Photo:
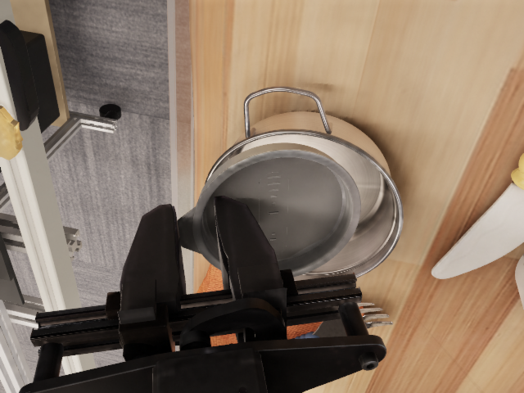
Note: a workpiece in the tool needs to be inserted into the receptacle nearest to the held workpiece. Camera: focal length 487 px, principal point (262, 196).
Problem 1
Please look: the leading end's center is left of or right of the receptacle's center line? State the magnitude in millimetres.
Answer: Left, 11.3 mm
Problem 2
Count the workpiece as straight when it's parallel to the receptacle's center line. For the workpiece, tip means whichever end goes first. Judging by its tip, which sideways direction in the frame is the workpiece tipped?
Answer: Left
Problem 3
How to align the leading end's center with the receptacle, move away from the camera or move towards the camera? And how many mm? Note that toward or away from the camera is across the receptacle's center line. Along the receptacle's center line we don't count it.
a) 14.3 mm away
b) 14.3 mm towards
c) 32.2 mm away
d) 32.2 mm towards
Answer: c
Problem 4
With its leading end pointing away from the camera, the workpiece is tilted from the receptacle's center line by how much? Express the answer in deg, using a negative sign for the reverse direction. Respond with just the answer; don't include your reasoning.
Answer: 4
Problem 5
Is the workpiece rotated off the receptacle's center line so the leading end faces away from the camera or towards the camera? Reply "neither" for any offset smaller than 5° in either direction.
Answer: neither
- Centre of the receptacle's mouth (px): (299, 217)
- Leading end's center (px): (274, 209)
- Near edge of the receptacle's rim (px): (320, 138)
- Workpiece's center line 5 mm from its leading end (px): (276, 217)
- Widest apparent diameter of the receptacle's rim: 193 px
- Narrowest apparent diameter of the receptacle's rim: 145 px
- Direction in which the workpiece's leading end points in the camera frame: [-0.15, -0.61, 0.78]
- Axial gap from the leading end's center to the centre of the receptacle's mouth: 35.0 mm
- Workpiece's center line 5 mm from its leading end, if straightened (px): (272, 217)
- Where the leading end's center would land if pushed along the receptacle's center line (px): (288, 159)
